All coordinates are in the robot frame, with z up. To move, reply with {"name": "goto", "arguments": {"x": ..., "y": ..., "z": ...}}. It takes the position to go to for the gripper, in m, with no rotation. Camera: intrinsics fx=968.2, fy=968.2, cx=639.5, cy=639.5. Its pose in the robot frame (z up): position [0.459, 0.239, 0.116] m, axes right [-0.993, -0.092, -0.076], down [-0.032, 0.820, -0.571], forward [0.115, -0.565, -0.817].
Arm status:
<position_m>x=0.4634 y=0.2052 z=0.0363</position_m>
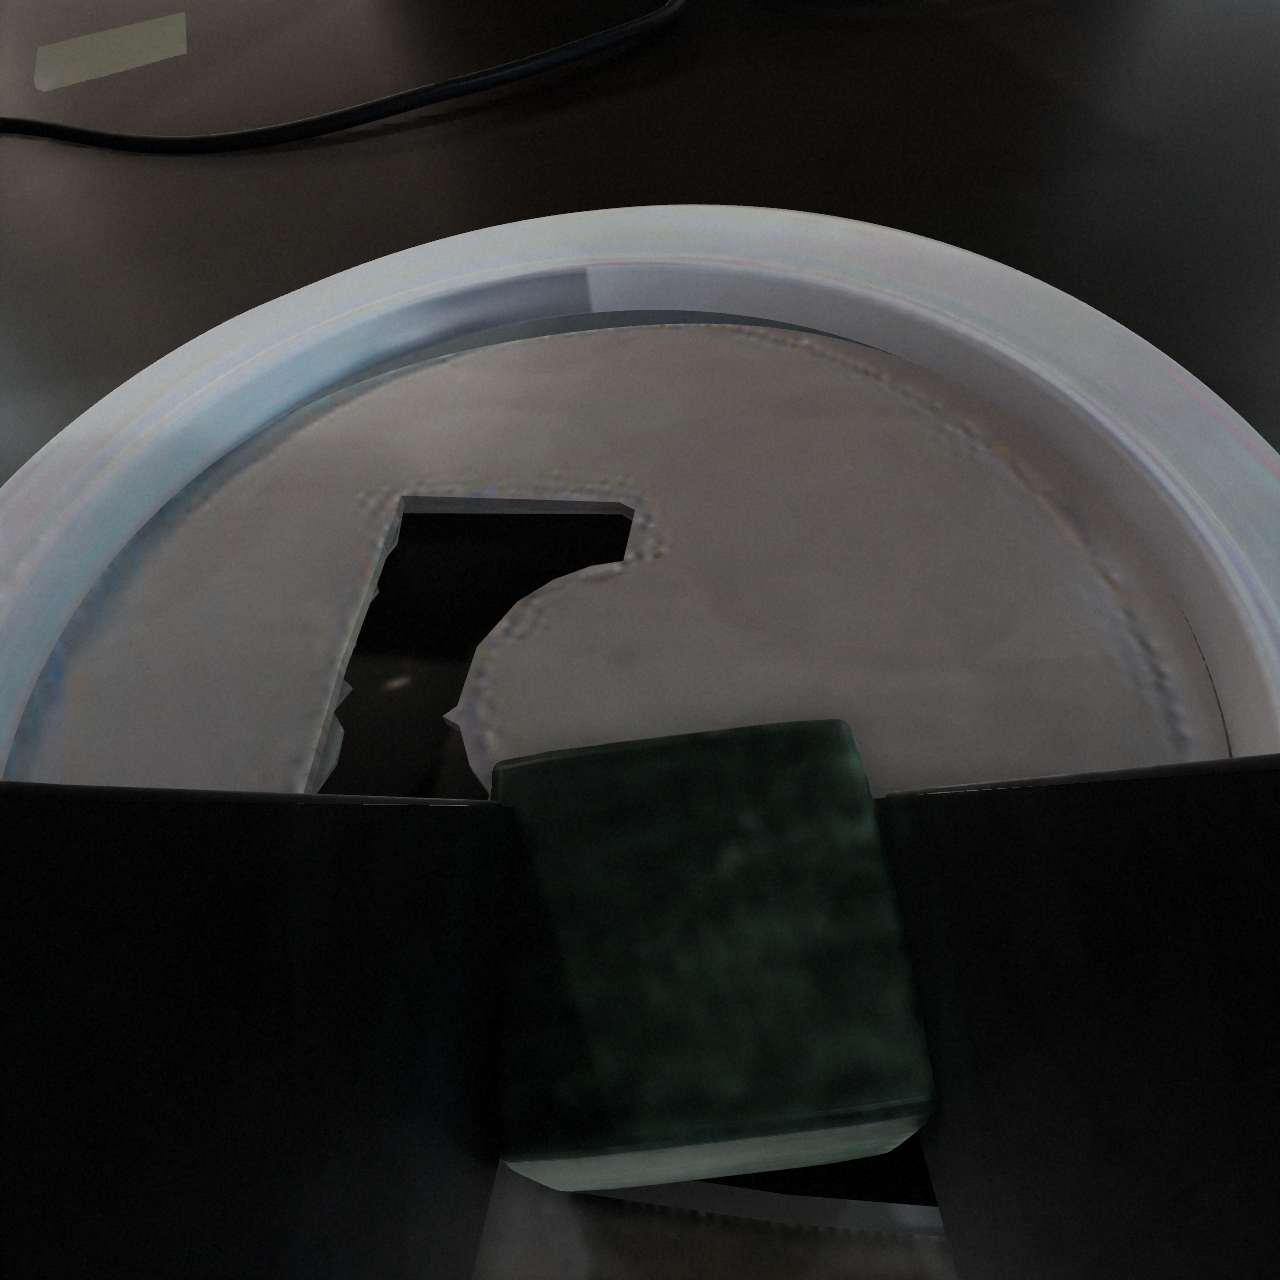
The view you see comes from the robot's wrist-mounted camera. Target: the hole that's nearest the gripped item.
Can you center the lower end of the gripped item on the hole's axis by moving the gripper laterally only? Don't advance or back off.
{"name": "goto", "arguments": {"x": 0.4557, "y": 0.2054, "z": 0.0363}}
